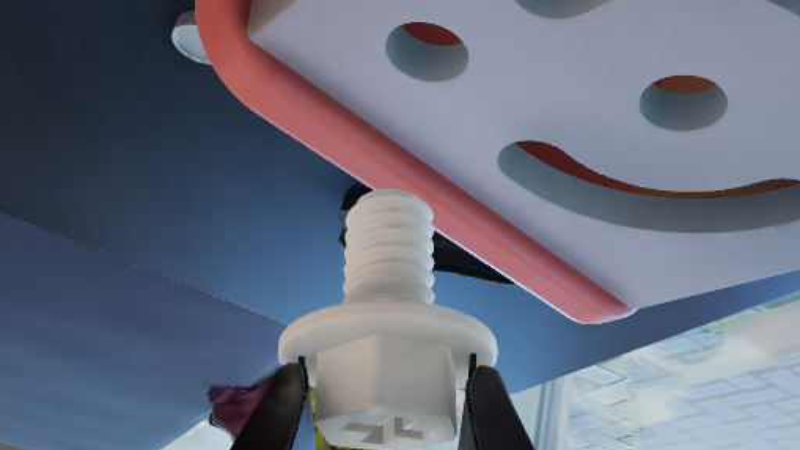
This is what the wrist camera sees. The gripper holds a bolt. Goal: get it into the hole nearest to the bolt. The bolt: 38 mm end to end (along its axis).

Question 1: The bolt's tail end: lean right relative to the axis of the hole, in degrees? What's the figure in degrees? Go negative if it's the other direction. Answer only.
11
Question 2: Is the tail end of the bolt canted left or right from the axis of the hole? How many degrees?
11° right
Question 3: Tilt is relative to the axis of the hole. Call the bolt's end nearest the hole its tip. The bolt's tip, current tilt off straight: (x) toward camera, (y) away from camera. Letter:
y
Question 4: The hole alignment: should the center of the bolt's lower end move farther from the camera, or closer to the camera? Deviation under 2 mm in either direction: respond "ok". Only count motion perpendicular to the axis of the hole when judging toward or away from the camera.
ok
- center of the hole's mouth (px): (426, 53)
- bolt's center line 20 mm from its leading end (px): (391, 316)
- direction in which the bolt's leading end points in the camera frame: [-0.01, -0.89, 0.46]
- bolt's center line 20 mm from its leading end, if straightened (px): (366, 315)
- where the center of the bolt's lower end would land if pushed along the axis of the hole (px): (428, 54)
